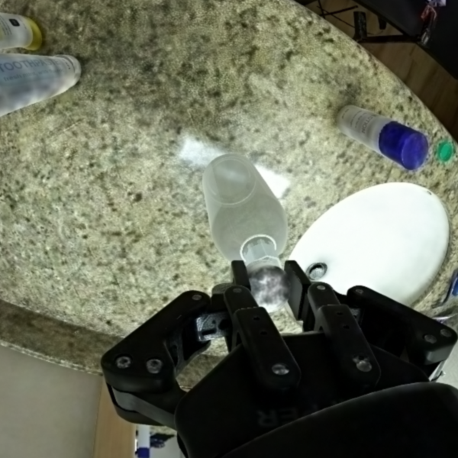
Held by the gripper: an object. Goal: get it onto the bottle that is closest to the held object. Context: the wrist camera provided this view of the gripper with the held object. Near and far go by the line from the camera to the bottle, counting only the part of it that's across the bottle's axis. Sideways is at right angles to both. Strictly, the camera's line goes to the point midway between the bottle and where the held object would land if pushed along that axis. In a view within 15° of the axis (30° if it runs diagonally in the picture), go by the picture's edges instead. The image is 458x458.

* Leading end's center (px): [261, 281]
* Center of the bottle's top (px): [265, 269]
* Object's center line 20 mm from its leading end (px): [267, 289]
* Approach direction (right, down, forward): [-0.09, -0.55, 0.83]
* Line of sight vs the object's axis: 16.9 degrees
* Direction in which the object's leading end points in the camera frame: [0.01, -0.08, 1.00]
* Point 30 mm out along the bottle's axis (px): [277, 301]
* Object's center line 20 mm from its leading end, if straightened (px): [269, 304]
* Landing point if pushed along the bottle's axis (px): [257, 270]

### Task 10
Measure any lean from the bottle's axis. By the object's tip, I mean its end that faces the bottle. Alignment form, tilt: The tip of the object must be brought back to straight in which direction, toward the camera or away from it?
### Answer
The tip must be brought back 28.9° toward the camera.

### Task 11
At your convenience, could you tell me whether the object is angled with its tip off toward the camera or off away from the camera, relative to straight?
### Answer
Away
